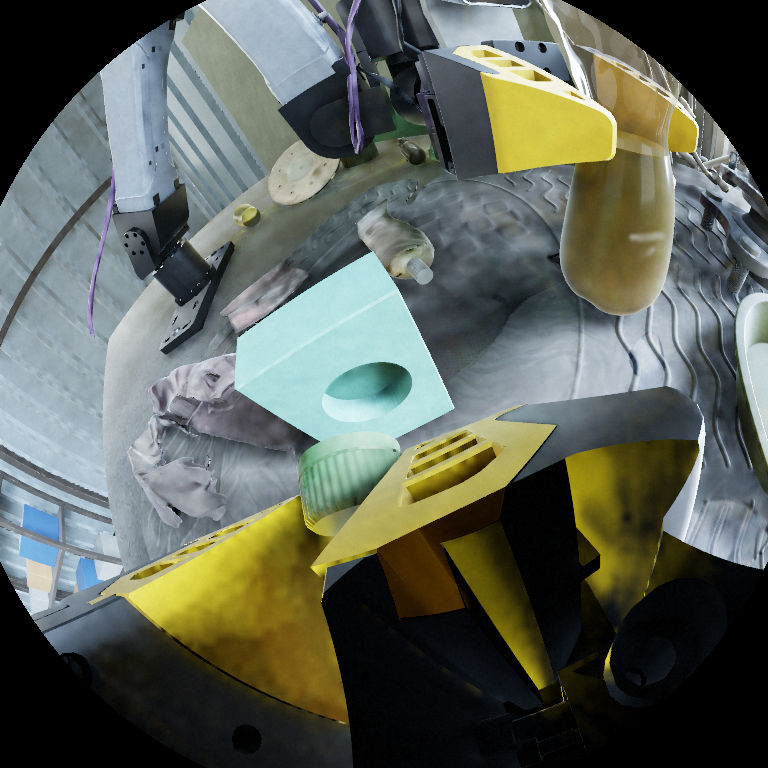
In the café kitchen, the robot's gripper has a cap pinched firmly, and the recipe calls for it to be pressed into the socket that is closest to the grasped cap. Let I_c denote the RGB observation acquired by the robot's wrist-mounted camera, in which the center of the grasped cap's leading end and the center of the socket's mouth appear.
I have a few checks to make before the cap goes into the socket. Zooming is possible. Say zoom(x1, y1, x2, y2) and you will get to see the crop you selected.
zoom(190, 260, 480, 550)
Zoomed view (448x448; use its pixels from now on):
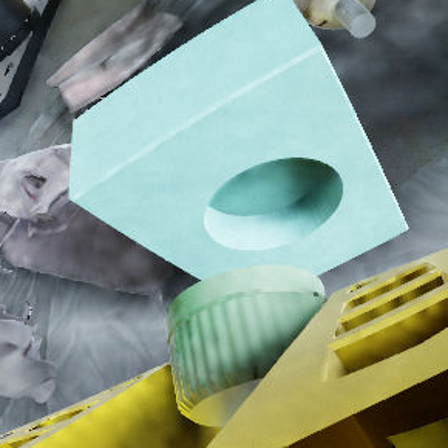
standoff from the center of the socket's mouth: 22 mm

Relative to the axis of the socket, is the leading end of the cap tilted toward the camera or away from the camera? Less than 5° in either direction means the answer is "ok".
ok

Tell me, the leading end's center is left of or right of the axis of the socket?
left

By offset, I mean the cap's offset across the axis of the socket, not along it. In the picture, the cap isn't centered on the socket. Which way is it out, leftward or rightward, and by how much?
Leftward, 11 mm
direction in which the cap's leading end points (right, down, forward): [-0.28, -0.71, 0.64]
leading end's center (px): x=245, y=312
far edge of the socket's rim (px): x=283, y=245
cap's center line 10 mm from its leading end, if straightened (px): x=260, y=364
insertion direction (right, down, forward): [-0.30, -0.75, 0.59]
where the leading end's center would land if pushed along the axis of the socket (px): x=220, y=214
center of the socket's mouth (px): x=275, y=209

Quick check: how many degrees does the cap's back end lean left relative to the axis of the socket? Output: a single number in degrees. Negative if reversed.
1

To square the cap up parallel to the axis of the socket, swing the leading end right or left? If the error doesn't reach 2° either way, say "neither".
neither

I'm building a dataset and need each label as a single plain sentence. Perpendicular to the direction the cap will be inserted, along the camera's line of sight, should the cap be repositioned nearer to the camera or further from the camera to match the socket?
It should be repositioned further from the camera.

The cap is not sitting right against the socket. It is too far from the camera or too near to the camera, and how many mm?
Too near to the camera, by 4 mm.
